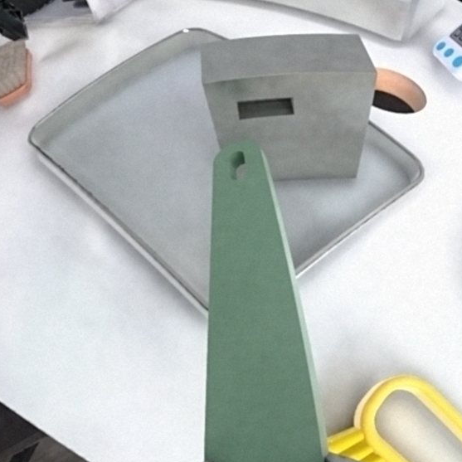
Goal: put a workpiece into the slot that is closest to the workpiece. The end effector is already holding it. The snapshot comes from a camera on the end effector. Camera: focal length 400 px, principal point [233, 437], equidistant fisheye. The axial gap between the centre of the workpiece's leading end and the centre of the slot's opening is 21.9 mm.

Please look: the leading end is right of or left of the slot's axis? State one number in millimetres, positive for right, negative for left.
-14.3
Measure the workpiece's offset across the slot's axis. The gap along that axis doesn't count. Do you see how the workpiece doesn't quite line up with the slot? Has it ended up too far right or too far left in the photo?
It's ended up too far left.
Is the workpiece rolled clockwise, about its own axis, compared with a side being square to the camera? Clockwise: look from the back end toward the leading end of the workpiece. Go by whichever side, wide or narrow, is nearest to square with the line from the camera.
no
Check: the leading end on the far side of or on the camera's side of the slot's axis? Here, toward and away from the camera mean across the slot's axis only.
far side
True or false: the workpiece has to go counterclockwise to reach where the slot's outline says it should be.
False.
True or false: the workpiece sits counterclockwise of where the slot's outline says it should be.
True.
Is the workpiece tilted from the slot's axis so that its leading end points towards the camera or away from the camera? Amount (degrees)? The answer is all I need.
away, 13°
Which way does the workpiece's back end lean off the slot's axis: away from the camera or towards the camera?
towards
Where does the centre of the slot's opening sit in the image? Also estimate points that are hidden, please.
[265, 108]
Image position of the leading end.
[238, 148]
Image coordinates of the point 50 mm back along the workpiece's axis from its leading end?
[246, 222]
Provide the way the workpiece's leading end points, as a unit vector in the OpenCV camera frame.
[-0.05, -0.96, 0.26]
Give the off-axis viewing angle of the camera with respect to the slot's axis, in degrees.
41°
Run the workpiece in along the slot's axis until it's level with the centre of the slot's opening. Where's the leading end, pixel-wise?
[235, 117]
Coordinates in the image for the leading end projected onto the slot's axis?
[270, 139]
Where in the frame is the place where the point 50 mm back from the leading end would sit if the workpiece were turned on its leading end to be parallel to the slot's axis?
[246, 240]
